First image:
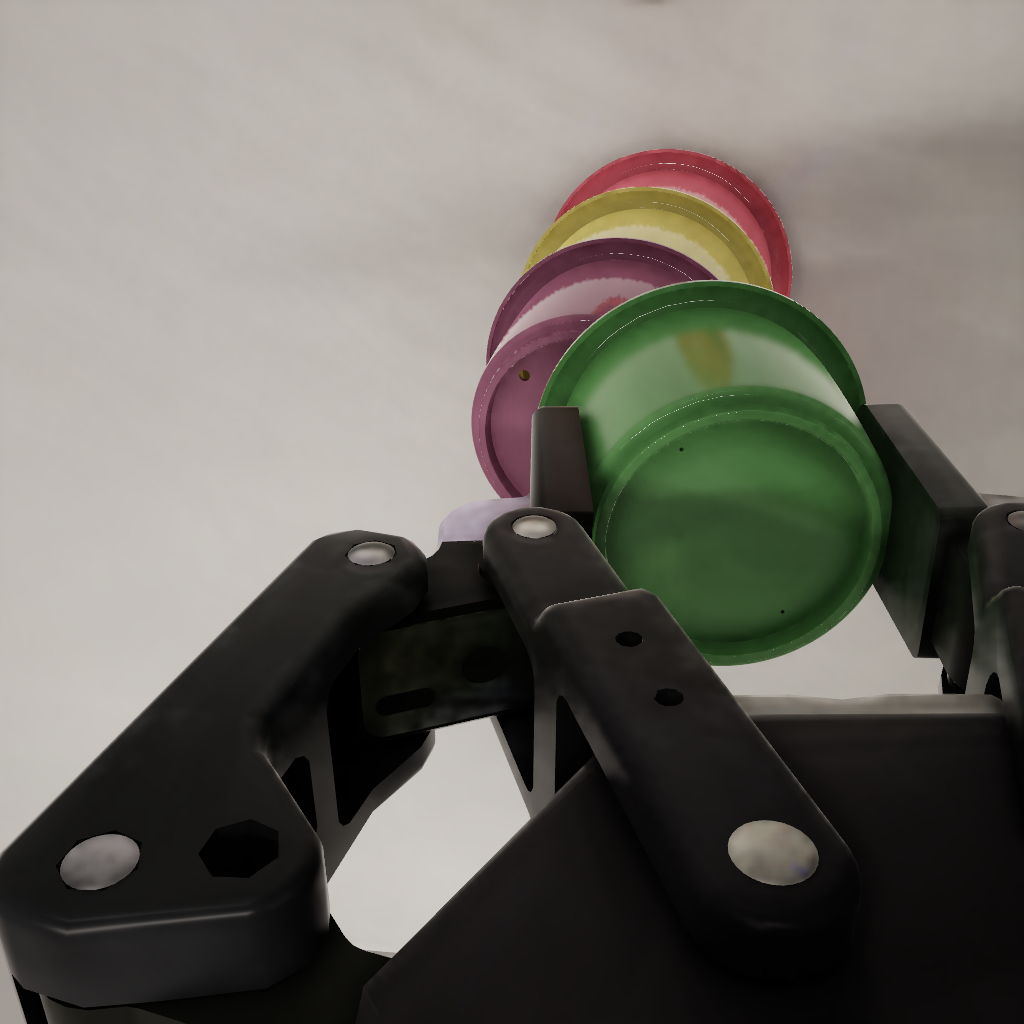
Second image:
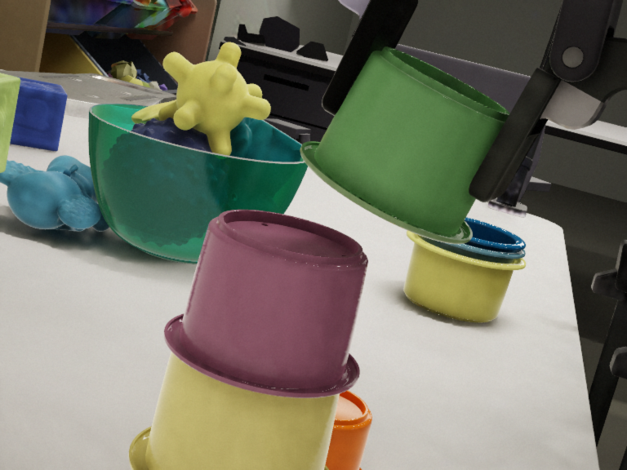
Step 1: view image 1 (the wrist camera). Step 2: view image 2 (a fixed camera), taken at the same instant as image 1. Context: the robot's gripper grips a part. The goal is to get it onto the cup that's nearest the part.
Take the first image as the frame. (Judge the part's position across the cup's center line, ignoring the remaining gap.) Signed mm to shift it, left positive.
18.2 mm

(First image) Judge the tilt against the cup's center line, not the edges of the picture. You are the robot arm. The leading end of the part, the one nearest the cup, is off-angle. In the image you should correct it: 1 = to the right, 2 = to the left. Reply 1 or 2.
1

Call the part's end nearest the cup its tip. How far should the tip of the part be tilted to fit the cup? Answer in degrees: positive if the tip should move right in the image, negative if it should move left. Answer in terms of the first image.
+13°

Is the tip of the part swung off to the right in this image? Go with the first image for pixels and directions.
No.

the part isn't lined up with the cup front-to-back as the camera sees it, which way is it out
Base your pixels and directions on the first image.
forward, toward the camera

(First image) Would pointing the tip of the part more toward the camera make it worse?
No

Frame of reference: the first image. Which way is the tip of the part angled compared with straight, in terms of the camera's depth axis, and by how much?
Away from the camera, 5°

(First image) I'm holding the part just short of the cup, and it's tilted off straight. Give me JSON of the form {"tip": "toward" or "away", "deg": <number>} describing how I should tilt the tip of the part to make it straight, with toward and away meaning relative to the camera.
{"tip": "toward", "deg": 5}
